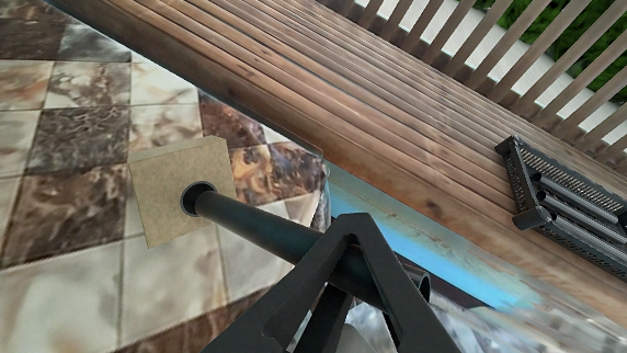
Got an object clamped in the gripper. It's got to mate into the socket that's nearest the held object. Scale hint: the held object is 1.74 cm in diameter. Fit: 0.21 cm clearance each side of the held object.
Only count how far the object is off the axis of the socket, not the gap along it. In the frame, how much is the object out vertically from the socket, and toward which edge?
2 mm, toward the bottom edge
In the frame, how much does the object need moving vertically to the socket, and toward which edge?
2 mm, toward the top edge
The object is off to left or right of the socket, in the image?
Right
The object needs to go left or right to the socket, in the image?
Left
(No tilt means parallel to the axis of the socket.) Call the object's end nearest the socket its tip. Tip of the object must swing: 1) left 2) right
2
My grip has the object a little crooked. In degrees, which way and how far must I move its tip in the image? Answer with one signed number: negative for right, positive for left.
-16°
